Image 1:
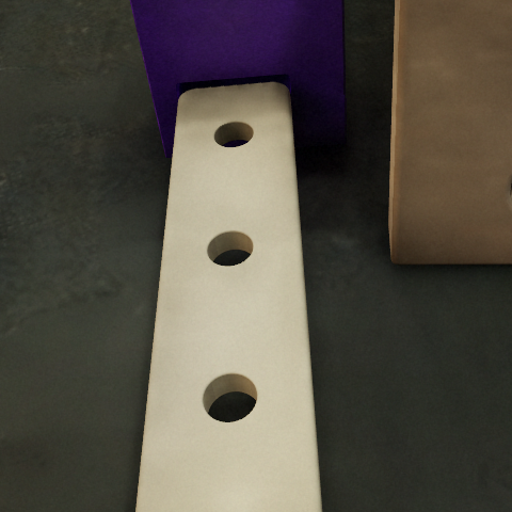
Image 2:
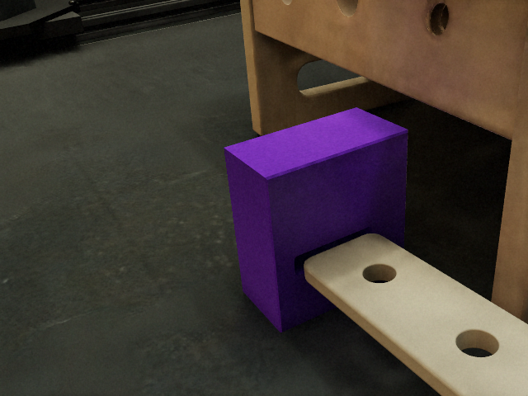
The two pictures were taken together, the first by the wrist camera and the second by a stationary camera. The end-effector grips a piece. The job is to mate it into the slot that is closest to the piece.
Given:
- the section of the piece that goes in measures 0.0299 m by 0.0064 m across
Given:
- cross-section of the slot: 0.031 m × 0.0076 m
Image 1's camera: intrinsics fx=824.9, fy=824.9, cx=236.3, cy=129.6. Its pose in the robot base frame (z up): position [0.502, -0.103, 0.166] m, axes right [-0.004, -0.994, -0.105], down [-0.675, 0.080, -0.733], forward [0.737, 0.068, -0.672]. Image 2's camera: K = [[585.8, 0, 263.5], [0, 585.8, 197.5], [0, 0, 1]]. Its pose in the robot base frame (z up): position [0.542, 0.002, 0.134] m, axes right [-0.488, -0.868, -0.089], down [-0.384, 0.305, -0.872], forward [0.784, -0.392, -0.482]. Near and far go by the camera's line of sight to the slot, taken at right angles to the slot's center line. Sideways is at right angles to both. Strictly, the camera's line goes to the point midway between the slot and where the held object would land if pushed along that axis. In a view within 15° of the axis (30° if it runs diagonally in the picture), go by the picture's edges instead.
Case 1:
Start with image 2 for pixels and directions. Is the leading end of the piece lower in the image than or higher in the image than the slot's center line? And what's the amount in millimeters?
0 mm
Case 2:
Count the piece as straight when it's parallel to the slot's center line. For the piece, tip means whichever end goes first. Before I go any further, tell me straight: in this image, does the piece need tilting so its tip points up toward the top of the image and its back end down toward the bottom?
Yes
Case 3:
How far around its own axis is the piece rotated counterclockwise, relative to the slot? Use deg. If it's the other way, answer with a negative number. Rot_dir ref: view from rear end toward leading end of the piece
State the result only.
1
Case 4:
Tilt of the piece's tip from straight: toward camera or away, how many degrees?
Away, 2°
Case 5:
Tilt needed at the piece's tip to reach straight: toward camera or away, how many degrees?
Toward, 2°
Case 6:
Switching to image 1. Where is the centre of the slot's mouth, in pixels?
[233, 89]
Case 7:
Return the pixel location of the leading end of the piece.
[233, 92]
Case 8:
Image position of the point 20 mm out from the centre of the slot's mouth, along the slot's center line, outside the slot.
[233, 139]
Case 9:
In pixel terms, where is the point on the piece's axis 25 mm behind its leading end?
[232, 153]
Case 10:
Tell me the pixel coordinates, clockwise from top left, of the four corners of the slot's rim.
[174, 83], [289, 73], [291, 95], [179, 104]
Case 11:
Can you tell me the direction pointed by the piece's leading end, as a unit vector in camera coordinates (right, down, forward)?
[0.01, -0.64, 0.77]
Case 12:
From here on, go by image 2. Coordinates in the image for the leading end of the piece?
[336, 252]
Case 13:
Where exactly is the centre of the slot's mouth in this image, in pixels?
[334, 250]
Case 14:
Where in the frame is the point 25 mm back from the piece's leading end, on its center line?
[386, 288]
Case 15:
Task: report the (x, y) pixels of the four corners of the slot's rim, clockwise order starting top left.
[293, 257], [372, 225], [372, 244], [295, 276]
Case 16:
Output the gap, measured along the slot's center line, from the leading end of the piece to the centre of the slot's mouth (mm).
1
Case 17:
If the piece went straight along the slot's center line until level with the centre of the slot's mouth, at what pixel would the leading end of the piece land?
[334, 251]
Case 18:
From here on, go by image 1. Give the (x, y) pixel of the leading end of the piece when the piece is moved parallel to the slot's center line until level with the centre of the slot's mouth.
[233, 90]
